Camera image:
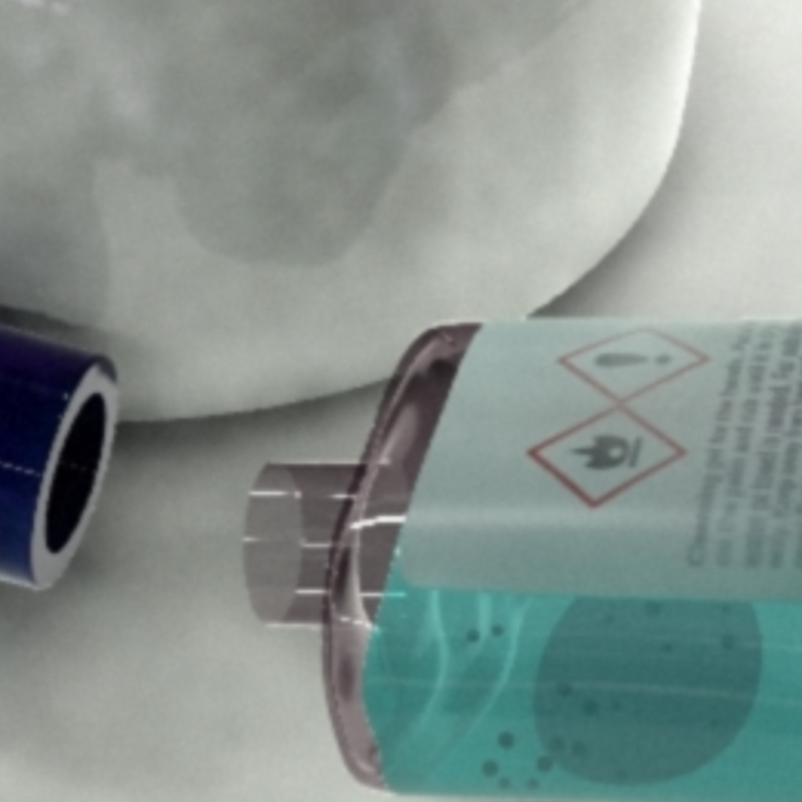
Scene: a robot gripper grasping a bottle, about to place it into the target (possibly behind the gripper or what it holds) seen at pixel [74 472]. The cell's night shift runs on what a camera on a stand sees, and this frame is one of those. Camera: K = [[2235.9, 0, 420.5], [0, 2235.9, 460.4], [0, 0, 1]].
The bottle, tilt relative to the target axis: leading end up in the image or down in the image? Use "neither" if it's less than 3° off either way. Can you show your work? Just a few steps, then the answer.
Leading end at (274, 542)
30 mm back along its center line: (596, 552)
If it were straight, that would be at (594, 626)
The difference has a component of 70.8 px up in the image
At about 11.33 px/mm, that's 70.8 / 11.33 = 6.2 mm
Its tail end leans asin(6.2 / 30) = 12° that way, so its leading end points down in the image
Answer: Down
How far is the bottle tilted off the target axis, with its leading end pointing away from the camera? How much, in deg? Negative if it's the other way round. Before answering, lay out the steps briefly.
If it were straight, the bottle would be seen about 81° from end-on
It's seen about 69° from end-on
Its tail end leans 81 - 69 = 12° toward the camera, so its leading end points away from the camera
Answer: +12
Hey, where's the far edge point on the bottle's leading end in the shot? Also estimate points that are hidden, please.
(302, 546)
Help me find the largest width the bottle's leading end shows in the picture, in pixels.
165
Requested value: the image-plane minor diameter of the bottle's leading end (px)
59
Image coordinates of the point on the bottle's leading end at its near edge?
(243, 539)
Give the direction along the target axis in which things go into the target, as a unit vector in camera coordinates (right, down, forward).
[-0.96, -0.25, 0.10]
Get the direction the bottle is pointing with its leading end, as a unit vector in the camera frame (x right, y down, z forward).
[-0.95, -0.02, 0.30]
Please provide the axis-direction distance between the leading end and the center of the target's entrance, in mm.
19.1
